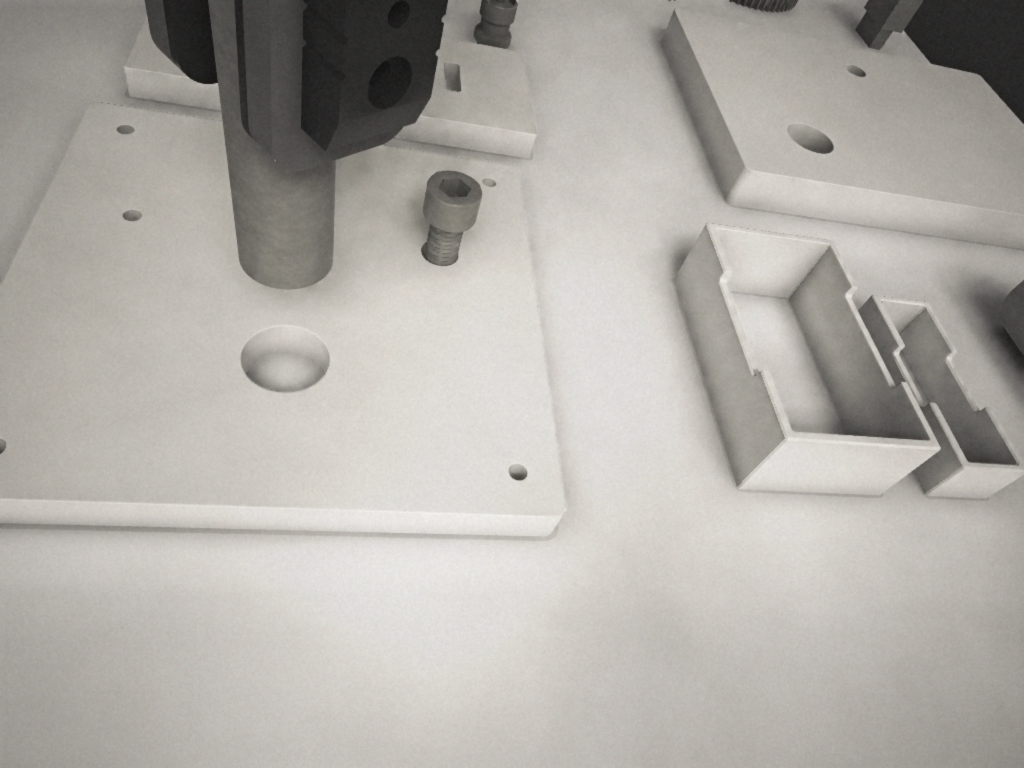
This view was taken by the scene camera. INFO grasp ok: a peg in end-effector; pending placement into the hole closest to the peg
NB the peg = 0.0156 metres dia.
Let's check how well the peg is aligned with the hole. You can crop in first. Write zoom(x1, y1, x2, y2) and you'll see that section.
zoom(150, 130, 460, 440)
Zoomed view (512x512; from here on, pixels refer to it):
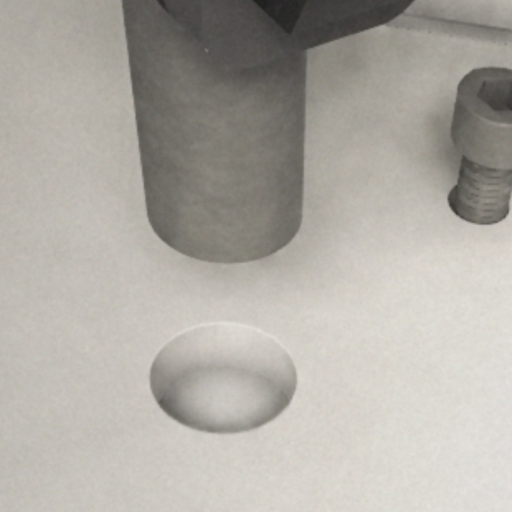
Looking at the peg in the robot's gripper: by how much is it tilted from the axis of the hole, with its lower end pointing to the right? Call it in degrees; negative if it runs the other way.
+1.0
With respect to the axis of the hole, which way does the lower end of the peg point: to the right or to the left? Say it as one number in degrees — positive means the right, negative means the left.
+1.0
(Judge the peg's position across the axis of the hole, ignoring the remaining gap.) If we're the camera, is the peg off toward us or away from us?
away from us
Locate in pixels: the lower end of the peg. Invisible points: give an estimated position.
(226, 212)
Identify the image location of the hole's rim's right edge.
(296, 375)
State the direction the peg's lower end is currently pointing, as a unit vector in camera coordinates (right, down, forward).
[-0.22, 0.58, 0.78]
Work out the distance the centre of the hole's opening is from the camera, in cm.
14.8 cm
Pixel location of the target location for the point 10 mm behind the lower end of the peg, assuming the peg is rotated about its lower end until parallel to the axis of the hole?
(224, 137)
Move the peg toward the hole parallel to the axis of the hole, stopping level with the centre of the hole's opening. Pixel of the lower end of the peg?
(229, 365)
